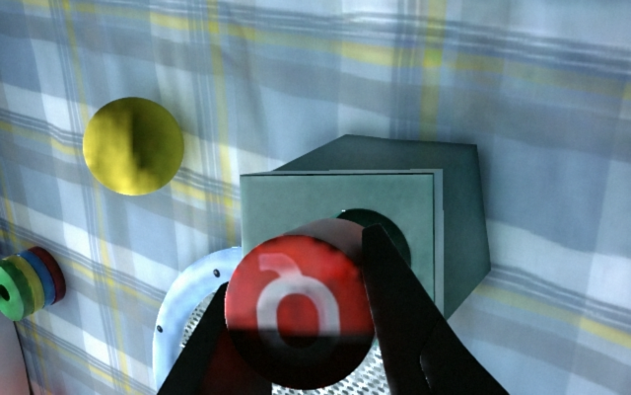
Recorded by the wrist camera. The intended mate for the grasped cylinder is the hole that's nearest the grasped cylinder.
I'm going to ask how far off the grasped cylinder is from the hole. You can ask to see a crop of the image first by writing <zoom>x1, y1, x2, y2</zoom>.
<zoom>230, 60, 530, 360</zoom>
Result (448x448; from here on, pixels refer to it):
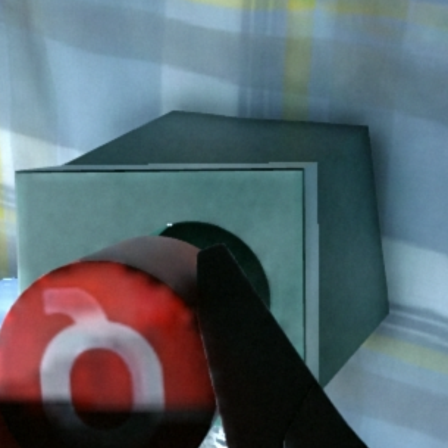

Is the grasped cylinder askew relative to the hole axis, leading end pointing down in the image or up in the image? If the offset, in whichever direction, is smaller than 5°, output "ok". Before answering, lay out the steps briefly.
Leading end at (155, 330)
20 mm back along its center line: (119, 362)
If it were straight, that would be at (118, 361)
The difference has a component of 0.6 px down in the image
At about 7.4 px/mm, that's 0.6 / 7.4 = 0.1 mm
Its tail end leans asin(0.1 / 20) = 0° that way
Answer: ok

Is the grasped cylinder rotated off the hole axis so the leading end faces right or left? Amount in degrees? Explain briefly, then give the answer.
Leading end at (155, 330)
20 mm back along its center line: (119, 362)
If it were straight, that would be at (118, 361)
The difference has a component of 1.0 px right
At about 7.21 px/mm, that's 1.0 / 7.21 = 0.1 mm
Its tail end leans asin(0.1 / 20) = 0° that way
Answer: 0°

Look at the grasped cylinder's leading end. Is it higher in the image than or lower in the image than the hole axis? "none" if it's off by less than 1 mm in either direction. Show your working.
Leading end at (155, 330), hole at (193, 298)
Gap along the axis ≈ 55.4 mm
Pushed straight in, it lands at (221, 276)
Its miss has a component of 22.9 px up in the image
Scale that way ≈ 4.75 px/mm
Offset = 22.9 / 4.75 = 4.8 mm
Answer: Higher

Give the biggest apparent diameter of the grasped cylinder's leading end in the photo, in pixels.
194

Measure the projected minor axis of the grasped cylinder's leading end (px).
182

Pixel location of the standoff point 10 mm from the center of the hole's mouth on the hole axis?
(182, 306)

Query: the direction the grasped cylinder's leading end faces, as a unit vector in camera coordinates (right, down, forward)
[0.27, -0.08, 0.96]

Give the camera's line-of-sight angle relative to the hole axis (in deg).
16

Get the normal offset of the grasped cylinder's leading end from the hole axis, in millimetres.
7.7
